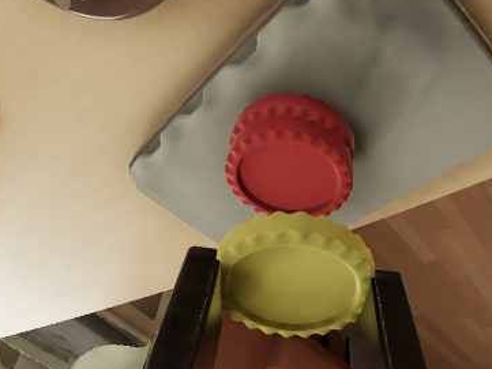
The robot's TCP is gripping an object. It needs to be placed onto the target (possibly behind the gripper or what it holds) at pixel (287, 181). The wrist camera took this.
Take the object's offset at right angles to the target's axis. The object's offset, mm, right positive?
5 mm

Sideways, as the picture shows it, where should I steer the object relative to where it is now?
Further left

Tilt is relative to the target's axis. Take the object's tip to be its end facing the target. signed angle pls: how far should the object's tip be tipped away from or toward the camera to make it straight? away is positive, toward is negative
-9°

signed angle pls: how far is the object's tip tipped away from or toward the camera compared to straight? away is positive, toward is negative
+9°

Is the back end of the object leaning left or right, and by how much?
Right, 4°

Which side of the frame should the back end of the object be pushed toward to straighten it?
Left

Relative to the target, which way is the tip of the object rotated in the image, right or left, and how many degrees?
Left, 4 degrees

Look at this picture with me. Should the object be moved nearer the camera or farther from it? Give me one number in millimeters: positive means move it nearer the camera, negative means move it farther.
-4 mm

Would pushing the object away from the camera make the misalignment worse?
No

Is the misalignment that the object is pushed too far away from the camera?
No
